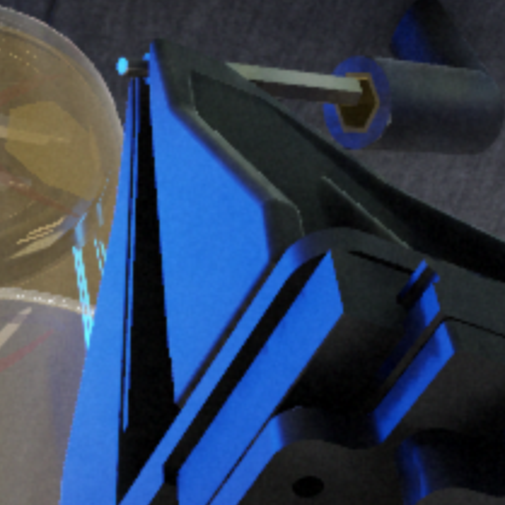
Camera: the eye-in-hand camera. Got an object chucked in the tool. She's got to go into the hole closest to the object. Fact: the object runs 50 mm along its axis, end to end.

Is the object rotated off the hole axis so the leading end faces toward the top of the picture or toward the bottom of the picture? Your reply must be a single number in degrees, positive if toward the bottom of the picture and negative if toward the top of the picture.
1
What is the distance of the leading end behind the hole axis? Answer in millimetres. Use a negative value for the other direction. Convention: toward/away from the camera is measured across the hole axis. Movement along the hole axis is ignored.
-1.6
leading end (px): (351, 92)
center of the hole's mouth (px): (356, 102)
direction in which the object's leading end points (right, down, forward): [0.76, 0.06, 0.65]
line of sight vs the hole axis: 44°
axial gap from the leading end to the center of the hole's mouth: 3.0 mm
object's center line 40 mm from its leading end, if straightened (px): (174, 74)
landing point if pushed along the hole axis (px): (363, 93)
